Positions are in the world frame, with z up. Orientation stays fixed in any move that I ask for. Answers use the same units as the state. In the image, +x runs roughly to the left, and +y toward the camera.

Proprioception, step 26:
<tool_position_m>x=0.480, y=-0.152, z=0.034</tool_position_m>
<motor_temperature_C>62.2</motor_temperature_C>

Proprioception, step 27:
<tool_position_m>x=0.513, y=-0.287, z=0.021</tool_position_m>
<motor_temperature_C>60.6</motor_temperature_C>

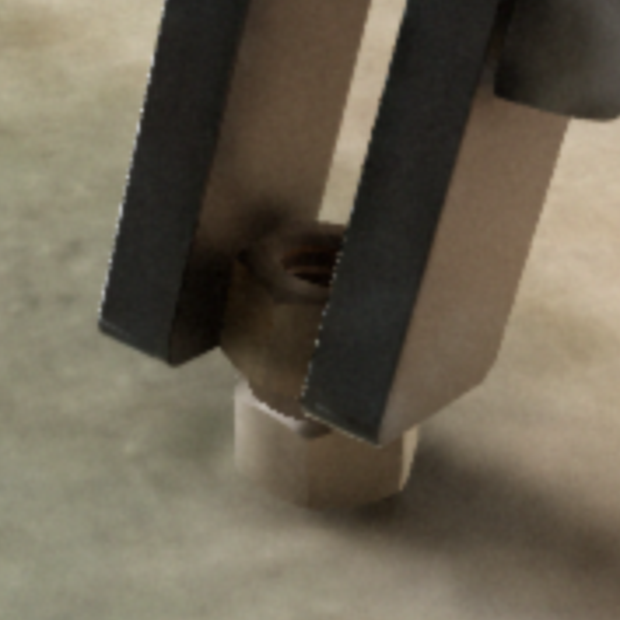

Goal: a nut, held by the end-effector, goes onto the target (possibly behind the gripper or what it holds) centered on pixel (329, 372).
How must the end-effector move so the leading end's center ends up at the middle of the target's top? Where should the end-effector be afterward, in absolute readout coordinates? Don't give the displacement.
x=0.512, y=-0.290, z=0.017
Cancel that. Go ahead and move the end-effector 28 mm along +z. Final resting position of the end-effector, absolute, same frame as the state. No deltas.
x=0.513, y=-0.287, z=0.049
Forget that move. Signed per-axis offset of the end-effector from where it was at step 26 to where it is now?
x=0.033, y=-0.135, z=-0.013
